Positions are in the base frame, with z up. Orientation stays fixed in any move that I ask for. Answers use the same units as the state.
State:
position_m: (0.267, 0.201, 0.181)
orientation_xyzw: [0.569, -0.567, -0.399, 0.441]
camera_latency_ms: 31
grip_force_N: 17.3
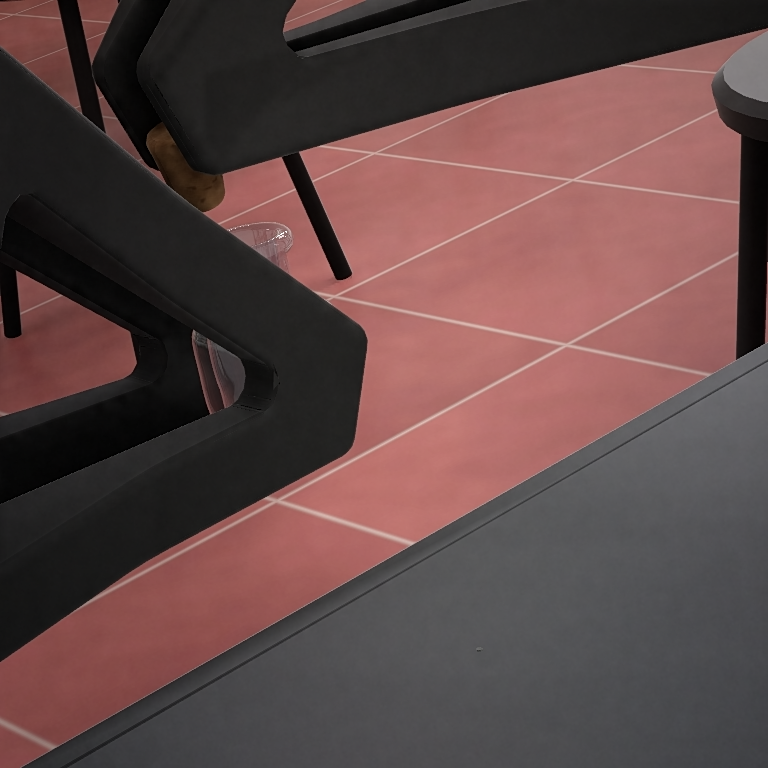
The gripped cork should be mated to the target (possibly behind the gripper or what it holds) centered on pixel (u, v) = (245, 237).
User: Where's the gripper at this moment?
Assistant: (0.267, 0.201, 0.181)

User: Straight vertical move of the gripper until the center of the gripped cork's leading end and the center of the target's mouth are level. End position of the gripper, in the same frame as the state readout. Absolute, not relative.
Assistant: (0.267, 0.201, 0.175)

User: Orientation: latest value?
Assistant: [0.569, -0.567, -0.399, 0.441]

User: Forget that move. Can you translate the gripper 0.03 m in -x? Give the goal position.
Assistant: (0.237, 0.201, 0.181)
